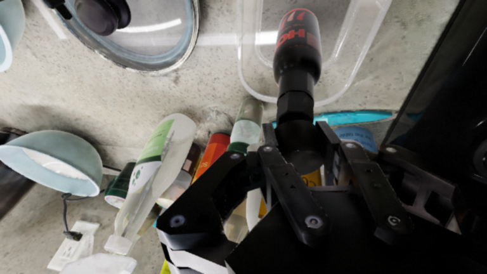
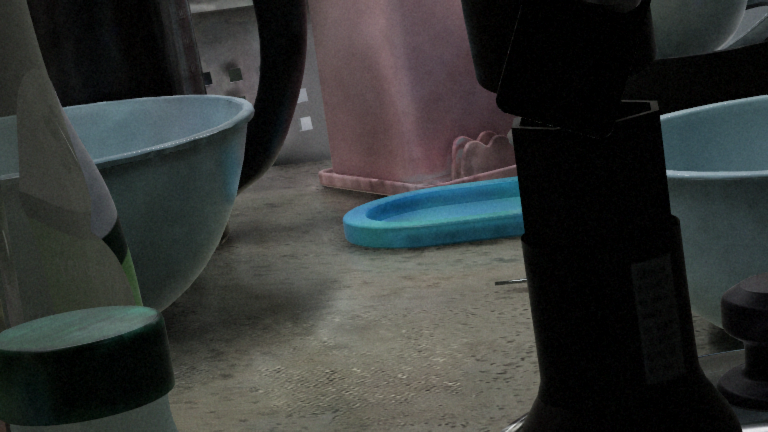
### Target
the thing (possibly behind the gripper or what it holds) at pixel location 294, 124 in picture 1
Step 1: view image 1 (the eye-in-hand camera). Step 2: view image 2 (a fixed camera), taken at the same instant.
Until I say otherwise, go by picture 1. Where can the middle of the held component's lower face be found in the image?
(293, 135)

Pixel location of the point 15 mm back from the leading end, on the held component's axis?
(296, 151)

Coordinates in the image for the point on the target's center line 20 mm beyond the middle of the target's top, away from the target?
(293, 144)

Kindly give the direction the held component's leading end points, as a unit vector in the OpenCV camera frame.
[-0.02, -0.77, 0.64]

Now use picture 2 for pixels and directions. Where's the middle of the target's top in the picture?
(584, 114)

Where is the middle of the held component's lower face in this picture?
(566, 65)

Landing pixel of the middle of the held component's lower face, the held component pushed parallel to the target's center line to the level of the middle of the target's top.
(572, 115)

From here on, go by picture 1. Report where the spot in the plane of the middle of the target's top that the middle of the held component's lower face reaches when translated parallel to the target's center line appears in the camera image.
(293, 126)

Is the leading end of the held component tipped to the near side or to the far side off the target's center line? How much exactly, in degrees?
Near side, 2°

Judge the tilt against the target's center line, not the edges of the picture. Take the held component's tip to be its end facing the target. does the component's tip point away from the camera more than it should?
no

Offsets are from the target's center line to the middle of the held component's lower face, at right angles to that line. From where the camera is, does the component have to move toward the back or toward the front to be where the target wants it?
front
